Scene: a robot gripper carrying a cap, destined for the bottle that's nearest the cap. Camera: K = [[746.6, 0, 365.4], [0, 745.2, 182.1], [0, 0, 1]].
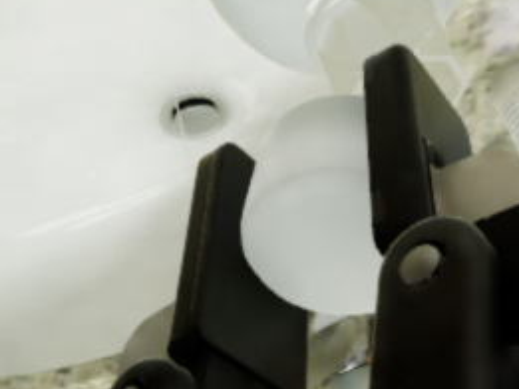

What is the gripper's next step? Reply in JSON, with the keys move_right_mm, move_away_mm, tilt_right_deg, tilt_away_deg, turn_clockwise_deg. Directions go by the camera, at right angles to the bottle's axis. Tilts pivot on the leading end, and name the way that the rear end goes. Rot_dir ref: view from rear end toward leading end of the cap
{"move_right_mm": 13.6, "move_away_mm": 6.8, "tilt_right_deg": 13, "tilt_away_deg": 25, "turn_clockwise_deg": 0}
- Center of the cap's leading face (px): (347,172)
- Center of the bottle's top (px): (407,101)
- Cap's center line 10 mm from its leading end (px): (343,211)
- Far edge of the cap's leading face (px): (367,240)
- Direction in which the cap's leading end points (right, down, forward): [0.05, -0.59, 0.81]
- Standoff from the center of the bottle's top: 14 mm
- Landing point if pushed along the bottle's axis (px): (325,106)
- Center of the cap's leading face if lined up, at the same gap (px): (433,164)
